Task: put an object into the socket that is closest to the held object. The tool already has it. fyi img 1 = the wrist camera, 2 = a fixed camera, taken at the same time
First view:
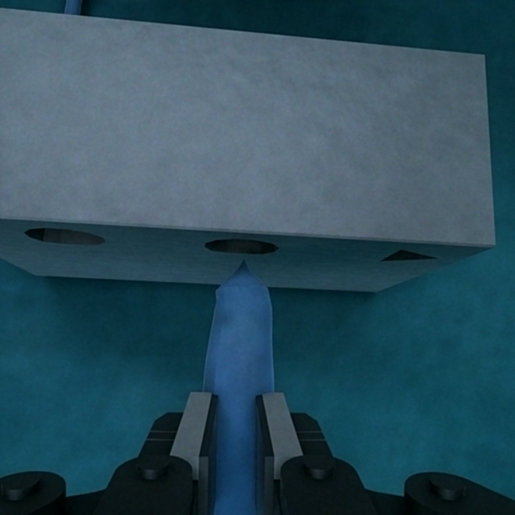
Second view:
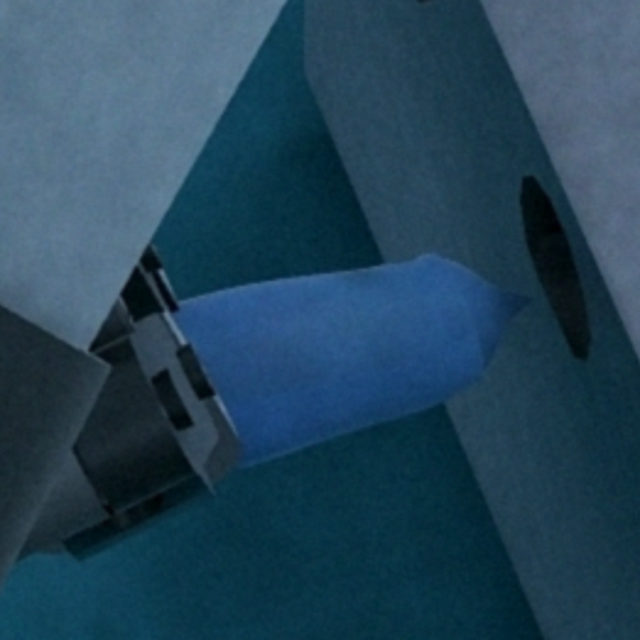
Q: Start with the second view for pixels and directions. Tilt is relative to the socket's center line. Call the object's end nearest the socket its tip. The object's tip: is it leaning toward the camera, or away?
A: away
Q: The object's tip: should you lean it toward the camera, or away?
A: toward
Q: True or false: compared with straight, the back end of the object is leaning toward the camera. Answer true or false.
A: true
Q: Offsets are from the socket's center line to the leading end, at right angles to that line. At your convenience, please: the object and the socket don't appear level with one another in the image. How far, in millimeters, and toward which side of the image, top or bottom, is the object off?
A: Toward the bottom, 2.1 mm
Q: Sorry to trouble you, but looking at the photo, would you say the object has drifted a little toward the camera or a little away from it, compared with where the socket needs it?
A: away
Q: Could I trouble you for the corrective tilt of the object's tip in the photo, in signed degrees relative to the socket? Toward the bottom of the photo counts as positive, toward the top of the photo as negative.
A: -2°
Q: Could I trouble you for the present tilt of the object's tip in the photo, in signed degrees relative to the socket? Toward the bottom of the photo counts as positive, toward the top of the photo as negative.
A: +2°
